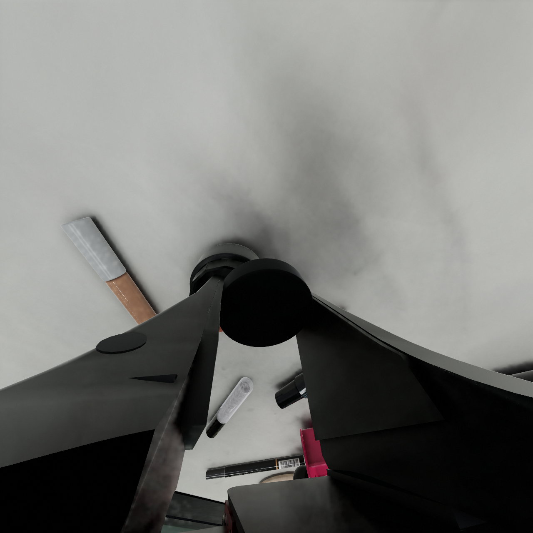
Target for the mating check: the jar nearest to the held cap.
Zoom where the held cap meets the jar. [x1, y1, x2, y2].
[160, 190, 380, 410]
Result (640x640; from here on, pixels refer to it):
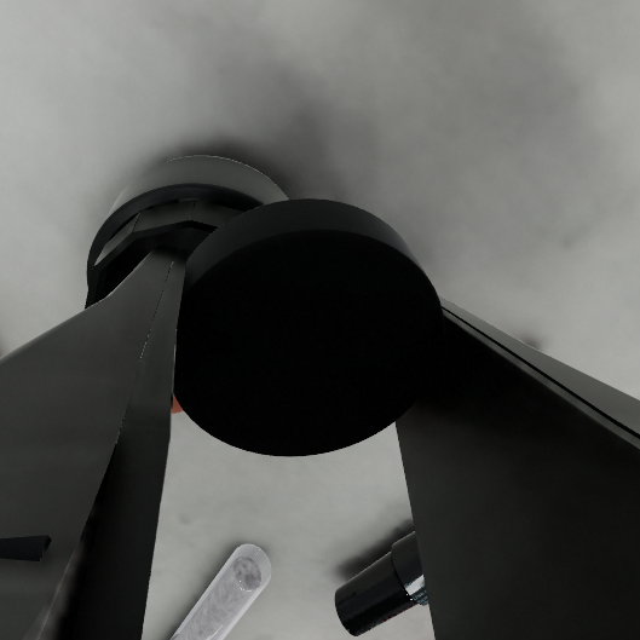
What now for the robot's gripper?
Swing the held cap's tail end 4 degrees left, pivoting on its leading end. Shift the held cap 20.2 mm left and 4.8 mm away from the camera. Then guide it straight on.
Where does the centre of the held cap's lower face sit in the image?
[300, 312]
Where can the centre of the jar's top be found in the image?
[194, 316]
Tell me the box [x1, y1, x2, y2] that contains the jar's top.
[85, 222, 298, 394]
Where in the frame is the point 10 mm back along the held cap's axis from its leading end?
[307, 346]
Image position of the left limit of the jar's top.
[83, 312]
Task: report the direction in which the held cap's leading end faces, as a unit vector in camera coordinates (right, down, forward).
[-0.14, -0.44, 0.89]
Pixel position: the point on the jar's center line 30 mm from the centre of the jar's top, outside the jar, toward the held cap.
[170, 439]
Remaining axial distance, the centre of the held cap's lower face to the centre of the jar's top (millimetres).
4.3 mm
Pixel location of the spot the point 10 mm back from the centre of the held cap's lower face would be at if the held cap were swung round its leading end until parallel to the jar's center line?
[303, 347]
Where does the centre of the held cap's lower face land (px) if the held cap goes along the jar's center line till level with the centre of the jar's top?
[299, 299]
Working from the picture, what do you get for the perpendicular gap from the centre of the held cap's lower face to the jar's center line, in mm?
20.8 mm
